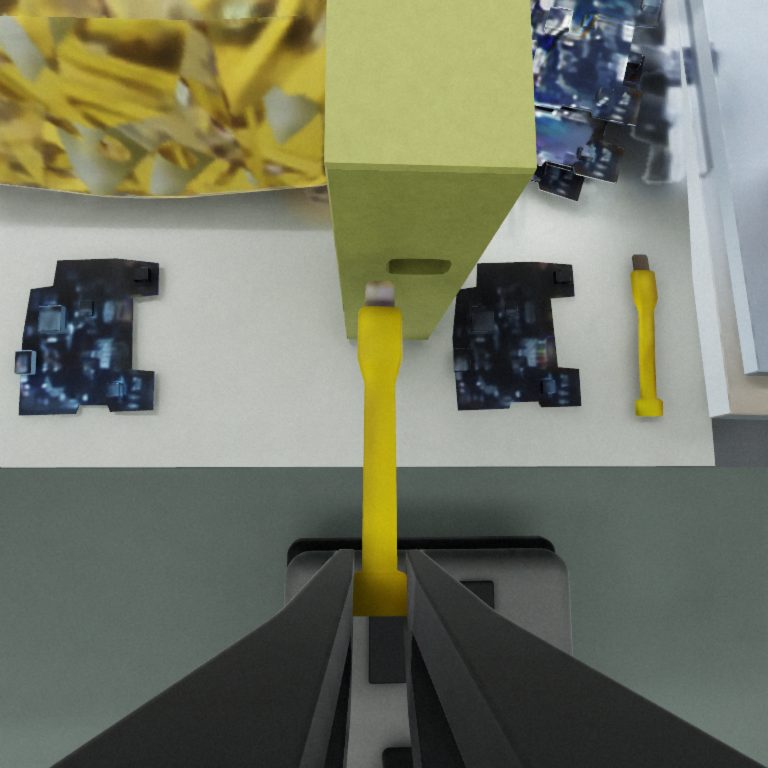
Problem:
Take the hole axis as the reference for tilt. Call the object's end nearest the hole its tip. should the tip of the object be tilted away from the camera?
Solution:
no

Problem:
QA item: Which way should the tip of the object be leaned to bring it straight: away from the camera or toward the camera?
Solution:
The tip should be leaned 14° toward the camera.

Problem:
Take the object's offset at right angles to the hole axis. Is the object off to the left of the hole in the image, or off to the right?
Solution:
It's off to the left.

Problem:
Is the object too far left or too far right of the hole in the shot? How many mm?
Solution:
Left, 8.8 mm

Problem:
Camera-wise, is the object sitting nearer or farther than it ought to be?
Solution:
nearer

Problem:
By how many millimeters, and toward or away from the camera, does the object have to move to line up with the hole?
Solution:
7.1 mm away from the camera.
